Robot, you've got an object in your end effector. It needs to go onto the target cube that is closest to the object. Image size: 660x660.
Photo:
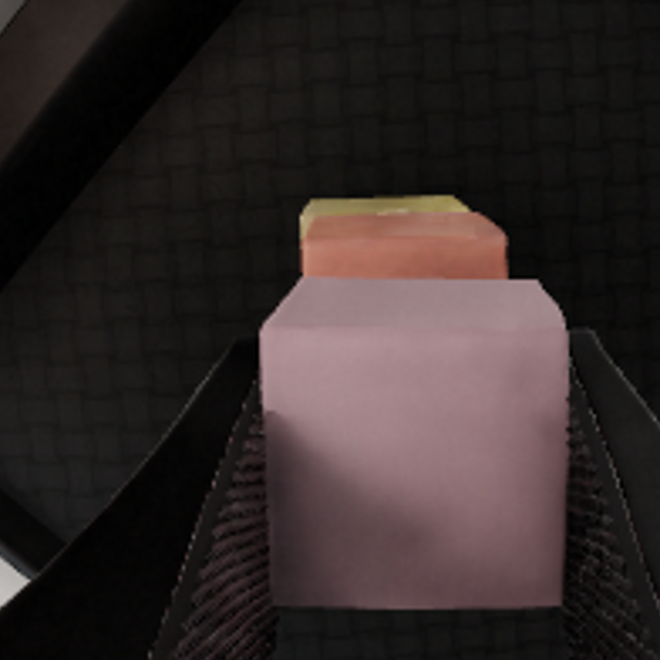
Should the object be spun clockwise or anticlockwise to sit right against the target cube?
anticlockwise
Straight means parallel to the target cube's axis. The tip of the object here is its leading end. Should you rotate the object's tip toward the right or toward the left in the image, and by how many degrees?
Toward the left, 3.6°
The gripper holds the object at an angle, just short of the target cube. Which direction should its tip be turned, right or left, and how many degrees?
Left, 3.6 degrees
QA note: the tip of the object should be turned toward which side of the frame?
Left
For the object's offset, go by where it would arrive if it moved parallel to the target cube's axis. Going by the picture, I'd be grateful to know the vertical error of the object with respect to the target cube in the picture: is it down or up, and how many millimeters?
Down, 3 mm
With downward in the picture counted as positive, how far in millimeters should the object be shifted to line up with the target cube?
-3 mm
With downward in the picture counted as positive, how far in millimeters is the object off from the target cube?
+3 mm
